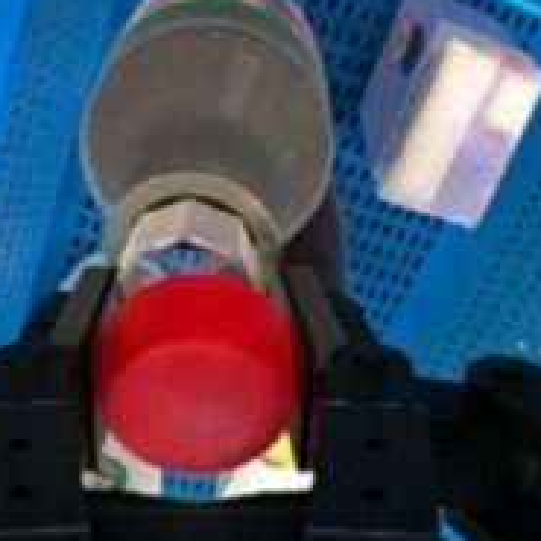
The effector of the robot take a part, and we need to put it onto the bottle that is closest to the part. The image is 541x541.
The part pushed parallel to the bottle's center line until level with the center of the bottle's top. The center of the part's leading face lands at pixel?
(201, 311)
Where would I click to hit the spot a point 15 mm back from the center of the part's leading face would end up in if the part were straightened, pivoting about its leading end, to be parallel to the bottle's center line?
(190, 410)
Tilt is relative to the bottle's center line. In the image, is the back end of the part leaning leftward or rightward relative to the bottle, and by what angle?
Rightward, 4°
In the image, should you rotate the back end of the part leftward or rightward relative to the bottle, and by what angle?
Leftward, 4°
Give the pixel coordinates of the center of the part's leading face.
(197, 350)
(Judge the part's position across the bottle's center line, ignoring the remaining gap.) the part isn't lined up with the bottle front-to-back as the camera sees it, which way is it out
back, away from the camera
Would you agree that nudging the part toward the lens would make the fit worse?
No
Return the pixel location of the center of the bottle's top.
(184, 295)
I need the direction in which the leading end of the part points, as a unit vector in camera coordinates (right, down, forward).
[0.00, -0.43, 0.90]
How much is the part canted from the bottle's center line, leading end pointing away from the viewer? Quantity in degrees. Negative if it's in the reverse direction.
0
